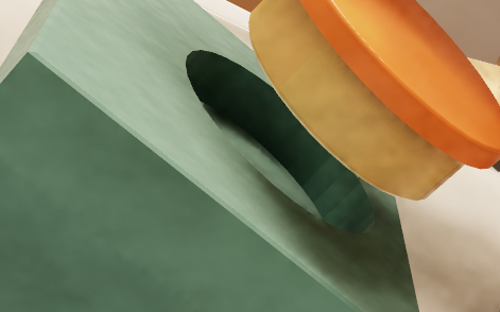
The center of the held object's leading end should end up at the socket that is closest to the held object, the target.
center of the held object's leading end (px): (337, 105)
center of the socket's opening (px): (282, 139)
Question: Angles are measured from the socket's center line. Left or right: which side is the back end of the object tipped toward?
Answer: Right
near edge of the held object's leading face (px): (309, 135)
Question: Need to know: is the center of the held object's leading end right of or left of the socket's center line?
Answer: right
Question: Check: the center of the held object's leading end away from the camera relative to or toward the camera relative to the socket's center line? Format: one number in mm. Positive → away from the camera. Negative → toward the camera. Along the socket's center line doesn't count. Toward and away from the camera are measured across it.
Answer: -9.0
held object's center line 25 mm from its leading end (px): (404, 43)
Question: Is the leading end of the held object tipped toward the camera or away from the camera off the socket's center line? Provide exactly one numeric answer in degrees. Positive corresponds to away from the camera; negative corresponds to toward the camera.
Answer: +4
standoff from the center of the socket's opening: 20.2 mm
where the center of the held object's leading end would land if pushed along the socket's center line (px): (287, 157)
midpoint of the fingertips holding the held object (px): (381, 80)
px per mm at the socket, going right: 3.6
